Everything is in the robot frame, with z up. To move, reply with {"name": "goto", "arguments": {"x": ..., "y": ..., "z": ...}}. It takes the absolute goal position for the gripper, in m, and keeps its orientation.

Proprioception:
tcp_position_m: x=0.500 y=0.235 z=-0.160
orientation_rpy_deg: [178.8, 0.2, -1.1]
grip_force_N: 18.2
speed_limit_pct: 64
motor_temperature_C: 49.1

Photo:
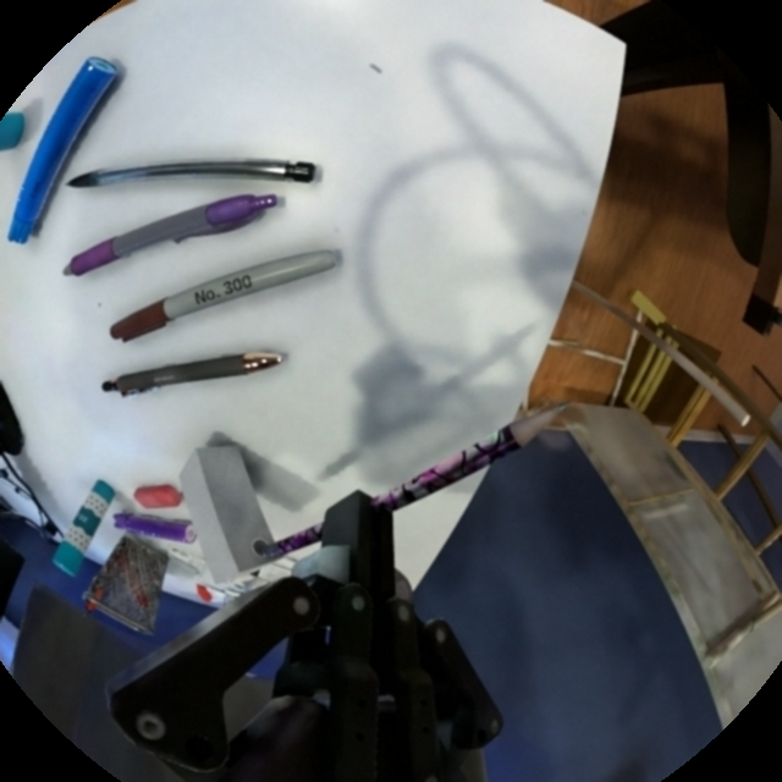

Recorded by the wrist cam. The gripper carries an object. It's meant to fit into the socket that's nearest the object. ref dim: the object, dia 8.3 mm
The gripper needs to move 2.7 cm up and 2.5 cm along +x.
{"name": "goto", "arguments": {"x": 0.525, "y": 0.235, "z": -0.133}}
